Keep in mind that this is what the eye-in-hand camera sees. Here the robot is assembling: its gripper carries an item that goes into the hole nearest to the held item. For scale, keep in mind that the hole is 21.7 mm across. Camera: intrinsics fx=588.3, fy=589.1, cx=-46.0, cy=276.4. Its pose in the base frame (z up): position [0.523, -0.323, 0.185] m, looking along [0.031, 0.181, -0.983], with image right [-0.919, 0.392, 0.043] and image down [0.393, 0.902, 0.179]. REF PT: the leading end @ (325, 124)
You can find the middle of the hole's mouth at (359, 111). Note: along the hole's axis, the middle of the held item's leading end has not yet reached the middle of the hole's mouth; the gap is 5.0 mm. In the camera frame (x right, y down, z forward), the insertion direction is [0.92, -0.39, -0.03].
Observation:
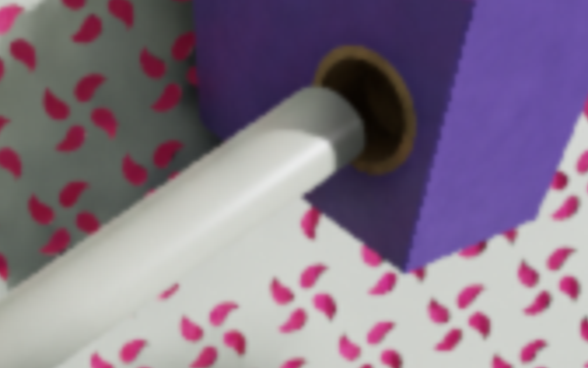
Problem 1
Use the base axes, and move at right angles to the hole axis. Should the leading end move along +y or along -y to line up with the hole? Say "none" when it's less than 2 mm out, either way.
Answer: none
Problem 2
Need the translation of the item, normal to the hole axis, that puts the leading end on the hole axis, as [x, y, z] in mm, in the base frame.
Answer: [0.0, -0.4, 3.0]
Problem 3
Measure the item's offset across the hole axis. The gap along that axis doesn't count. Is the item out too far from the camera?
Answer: Yes
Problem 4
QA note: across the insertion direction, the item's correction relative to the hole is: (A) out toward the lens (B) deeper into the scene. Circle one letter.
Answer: A
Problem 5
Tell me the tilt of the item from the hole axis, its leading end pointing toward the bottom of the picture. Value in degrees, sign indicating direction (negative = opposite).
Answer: -11.4
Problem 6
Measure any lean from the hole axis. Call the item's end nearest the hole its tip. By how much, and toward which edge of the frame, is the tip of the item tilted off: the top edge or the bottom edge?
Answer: 11.4° toward the top edge
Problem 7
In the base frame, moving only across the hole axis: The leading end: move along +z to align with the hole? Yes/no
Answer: yes
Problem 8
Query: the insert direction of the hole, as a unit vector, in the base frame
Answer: [-1.00, 0.00, 0.00]
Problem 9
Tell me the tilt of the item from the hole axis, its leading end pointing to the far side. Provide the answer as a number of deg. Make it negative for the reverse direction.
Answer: 3.9
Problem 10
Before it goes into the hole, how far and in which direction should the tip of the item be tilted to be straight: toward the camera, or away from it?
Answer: 3.9° toward the camera
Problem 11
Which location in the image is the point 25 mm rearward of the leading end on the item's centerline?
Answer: (226, 193)
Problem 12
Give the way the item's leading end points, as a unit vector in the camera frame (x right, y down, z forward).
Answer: [0.82, -0.57, 0.04]
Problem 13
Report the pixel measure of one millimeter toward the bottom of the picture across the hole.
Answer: 5.1
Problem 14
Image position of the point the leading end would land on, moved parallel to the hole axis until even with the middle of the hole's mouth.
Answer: (348, 115)
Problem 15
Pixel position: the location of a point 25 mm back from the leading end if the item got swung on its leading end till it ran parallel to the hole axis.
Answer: (211, 173)
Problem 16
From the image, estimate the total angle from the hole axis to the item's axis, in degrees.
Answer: 12.0
